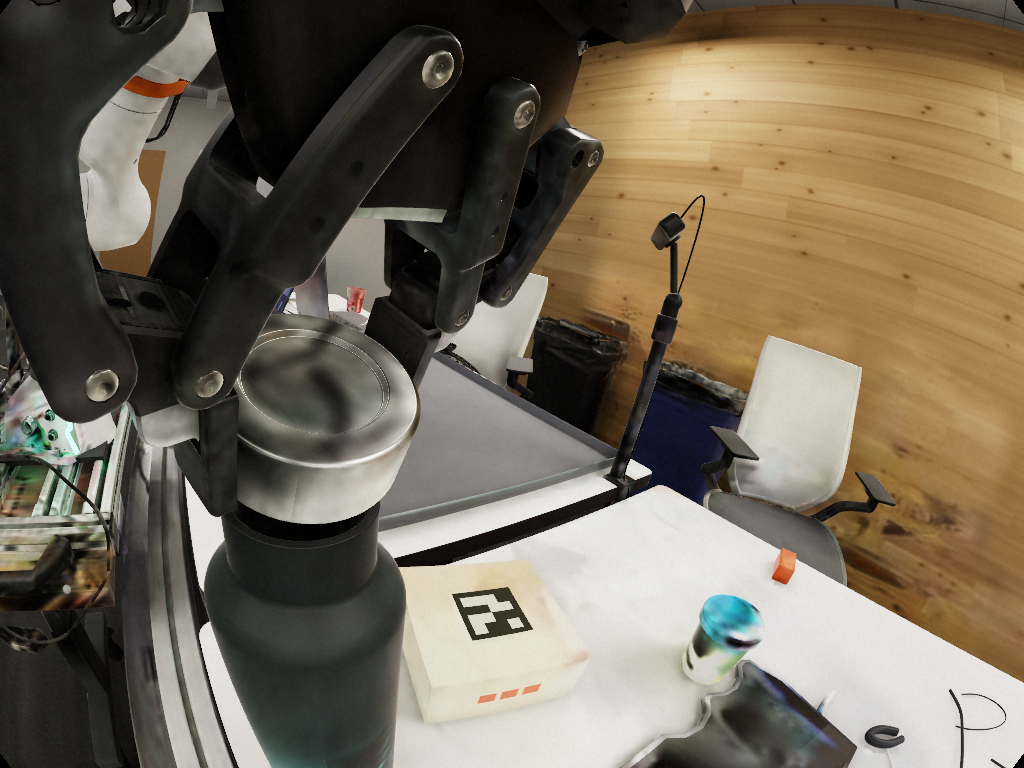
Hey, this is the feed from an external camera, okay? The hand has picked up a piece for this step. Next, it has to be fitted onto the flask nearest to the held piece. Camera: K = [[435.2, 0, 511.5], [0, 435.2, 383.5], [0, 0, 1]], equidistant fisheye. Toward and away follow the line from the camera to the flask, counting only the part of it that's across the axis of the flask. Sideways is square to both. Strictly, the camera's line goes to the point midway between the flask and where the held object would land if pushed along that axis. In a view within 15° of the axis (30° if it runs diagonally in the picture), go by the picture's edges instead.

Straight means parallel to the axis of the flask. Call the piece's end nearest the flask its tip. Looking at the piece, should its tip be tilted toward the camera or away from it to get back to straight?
toward
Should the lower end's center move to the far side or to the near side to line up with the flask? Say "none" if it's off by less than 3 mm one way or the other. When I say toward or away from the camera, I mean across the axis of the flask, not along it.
none
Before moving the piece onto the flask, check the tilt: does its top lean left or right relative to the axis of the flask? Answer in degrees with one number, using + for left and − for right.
-7
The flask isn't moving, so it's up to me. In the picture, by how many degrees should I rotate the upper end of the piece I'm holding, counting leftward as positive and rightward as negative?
7°
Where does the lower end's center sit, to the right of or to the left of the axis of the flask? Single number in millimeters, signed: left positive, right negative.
-1
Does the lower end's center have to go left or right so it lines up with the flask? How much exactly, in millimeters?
1 mm left
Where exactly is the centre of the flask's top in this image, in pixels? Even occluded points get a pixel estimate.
[299, 493]
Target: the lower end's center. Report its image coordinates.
[301, 436]
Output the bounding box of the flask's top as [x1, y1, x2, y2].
[219, 453, 380, 547]
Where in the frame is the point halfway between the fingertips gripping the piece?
[295, 453]
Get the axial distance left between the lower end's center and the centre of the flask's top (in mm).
18
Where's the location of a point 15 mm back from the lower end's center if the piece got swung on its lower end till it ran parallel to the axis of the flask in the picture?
[302, 384]
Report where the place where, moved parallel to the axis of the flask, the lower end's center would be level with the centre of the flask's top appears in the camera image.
[301, 493]
